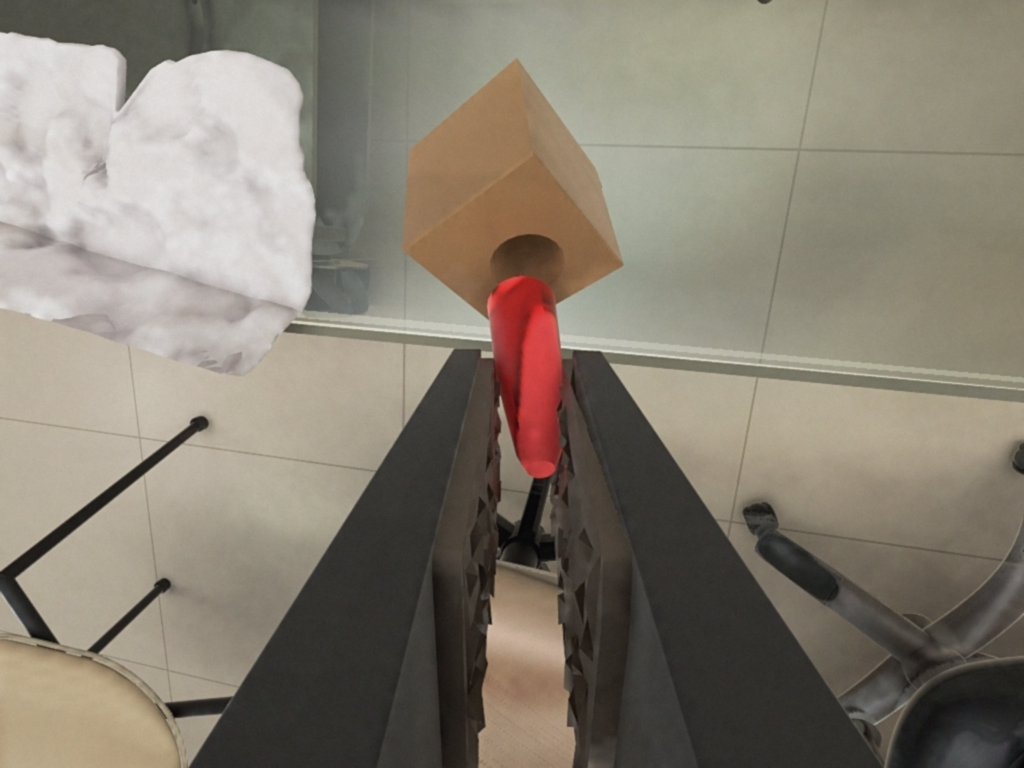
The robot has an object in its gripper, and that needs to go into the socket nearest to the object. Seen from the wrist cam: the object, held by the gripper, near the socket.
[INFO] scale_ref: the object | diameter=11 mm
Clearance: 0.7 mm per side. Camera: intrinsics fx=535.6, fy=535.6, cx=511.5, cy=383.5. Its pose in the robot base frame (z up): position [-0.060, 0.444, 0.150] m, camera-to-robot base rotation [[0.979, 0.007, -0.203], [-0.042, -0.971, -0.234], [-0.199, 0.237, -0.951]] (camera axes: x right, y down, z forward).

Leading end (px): (521, 305)
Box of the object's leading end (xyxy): [487, 276, 555, 331]
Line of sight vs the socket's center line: 41°
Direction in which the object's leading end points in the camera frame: [-0.06, -0.72, 0.70]
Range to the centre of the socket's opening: 9.0 cm
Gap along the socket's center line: 5.9 mm
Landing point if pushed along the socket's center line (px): (518, 280)
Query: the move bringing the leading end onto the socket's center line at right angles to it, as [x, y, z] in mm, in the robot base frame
[1.8, 2.5, 1.6]
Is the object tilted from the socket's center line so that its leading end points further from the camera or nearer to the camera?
Further
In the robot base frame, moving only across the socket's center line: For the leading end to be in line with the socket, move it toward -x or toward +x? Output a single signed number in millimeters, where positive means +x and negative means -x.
1.8
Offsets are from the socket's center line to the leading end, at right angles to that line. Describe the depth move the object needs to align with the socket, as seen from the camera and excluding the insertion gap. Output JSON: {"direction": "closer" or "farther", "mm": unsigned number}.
{"direction": "closer", "mm": 3.0}
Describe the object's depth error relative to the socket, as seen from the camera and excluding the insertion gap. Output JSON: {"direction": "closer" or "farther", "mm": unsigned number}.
{"direction": "farther", "mm": 3.0}
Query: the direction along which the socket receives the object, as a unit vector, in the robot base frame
[-0.20, 0.64, -0.74]
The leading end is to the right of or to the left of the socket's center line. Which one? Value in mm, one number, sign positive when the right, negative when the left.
-1.7
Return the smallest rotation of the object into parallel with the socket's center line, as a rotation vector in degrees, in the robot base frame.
[7, 1, -2]
